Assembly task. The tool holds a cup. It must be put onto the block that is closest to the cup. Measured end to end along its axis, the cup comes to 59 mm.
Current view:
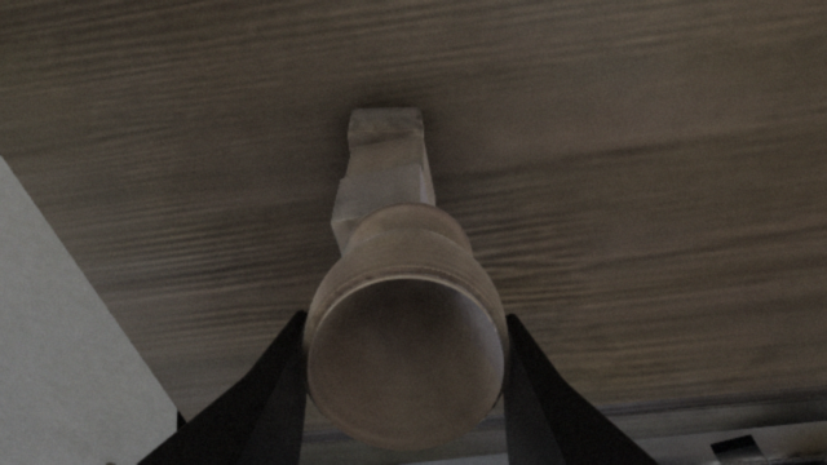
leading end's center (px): (406, 263)
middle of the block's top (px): (385, 252)
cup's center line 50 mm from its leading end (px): (405, 349)
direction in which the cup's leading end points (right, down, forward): [0.00, -0.35, 0.94]
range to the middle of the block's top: 18.2 cm
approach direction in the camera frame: [0.01, -0.56, 0.83]
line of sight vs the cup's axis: 23°
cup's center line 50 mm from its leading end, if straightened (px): (402, 390)
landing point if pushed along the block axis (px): (407, 251)
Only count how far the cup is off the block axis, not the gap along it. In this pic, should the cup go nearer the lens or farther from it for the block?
Farther
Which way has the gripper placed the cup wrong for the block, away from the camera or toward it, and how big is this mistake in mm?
Toward the camera, 1.0 mm.
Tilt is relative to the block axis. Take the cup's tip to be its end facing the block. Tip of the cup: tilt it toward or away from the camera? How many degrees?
Toward, 14°
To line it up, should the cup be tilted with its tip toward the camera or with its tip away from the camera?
Tilt it 14° with its tip toward the camera.
